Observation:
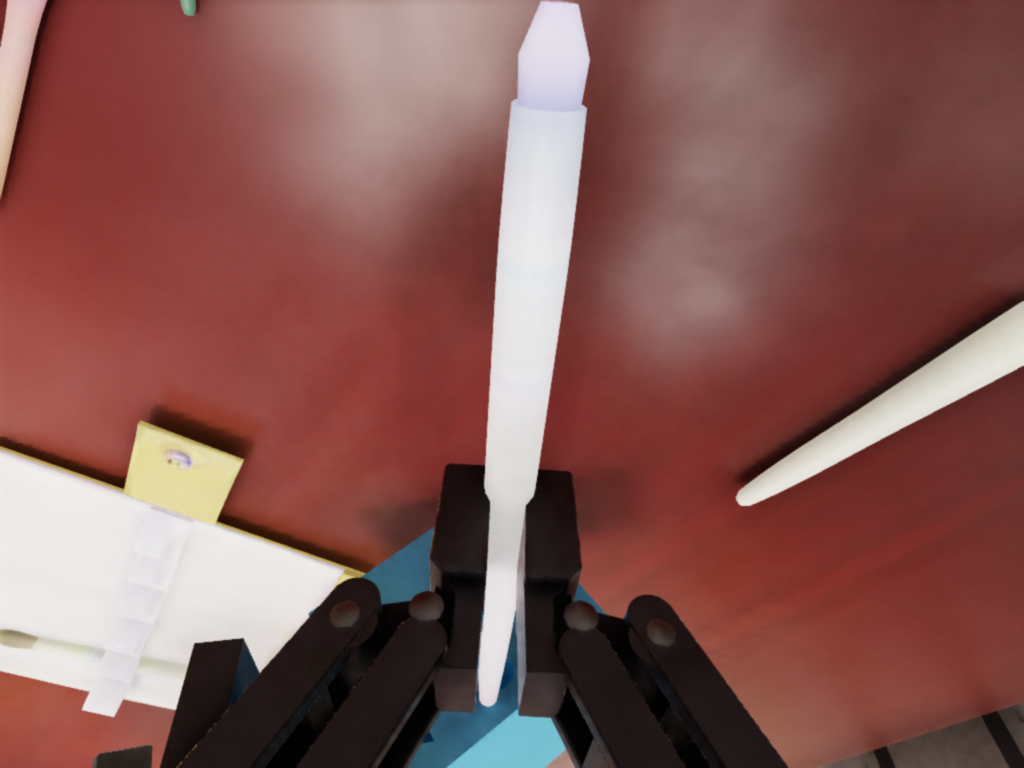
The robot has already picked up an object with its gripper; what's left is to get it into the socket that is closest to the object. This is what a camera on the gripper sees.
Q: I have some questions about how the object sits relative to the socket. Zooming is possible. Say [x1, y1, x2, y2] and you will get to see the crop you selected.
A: [390, 608, 550, 768]
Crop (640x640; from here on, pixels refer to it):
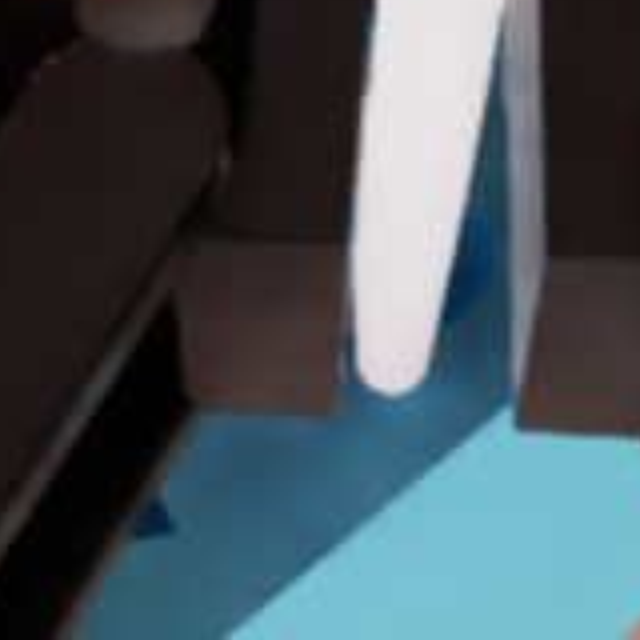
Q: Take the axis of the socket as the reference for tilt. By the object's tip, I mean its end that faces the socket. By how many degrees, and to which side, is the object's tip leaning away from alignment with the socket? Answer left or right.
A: 20 degrees, left
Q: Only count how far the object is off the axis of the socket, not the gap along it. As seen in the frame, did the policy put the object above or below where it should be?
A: Below
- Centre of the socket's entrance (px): (430, 257)
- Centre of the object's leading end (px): (391, 365)
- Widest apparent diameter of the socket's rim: 149 px
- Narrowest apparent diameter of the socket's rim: 125 px
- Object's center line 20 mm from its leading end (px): (406, 222)
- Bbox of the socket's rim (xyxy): [363, 187, 497, 330]
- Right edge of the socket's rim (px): (497, 248)
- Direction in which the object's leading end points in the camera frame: [-0.07, 0.76, 0.65]
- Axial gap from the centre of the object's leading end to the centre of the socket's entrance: 0.4 mm
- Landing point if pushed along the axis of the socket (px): (393, 368)
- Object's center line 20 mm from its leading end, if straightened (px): (286, 218)
